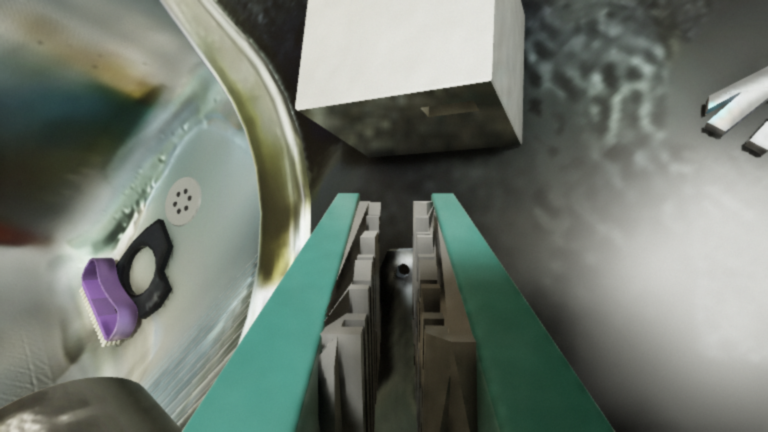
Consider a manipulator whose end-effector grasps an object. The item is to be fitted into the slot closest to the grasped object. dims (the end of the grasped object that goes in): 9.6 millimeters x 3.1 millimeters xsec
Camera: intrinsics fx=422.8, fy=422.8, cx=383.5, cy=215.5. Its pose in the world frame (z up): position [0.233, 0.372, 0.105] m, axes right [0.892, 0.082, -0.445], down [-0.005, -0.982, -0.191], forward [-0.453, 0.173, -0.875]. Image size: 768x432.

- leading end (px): x=405, y=248
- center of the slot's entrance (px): x=449, y=109
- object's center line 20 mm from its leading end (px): x=398, y=348
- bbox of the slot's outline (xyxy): [420, 100, 479, 117]
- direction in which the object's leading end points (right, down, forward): [0.07, -1.00, -0.07]
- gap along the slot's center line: 30.3 mm
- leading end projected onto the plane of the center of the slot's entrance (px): x=415, y=102
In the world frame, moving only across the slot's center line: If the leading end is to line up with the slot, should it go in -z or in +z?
-z
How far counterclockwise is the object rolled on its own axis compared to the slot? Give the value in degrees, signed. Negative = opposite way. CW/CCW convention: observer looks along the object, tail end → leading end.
-14
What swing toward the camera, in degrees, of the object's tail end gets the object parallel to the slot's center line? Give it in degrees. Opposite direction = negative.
14
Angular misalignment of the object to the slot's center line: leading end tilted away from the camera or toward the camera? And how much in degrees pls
14° toward
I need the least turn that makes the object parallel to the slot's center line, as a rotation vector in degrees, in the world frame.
[-13, 0, 6]
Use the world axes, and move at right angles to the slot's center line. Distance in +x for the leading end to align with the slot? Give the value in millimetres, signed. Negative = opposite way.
5.8
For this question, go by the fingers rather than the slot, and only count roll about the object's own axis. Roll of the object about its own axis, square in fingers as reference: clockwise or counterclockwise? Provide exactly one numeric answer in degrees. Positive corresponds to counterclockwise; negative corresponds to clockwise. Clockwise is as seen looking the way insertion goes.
13
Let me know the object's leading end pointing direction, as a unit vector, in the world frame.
[0.09, 0.97, 0.22]
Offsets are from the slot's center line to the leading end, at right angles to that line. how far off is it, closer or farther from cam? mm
closer, 2.5 mm
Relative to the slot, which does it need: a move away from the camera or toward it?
away
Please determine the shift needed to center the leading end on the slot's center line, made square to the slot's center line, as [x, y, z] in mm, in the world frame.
[5.8, 0.0, -5.0]
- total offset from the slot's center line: 7.7 mm
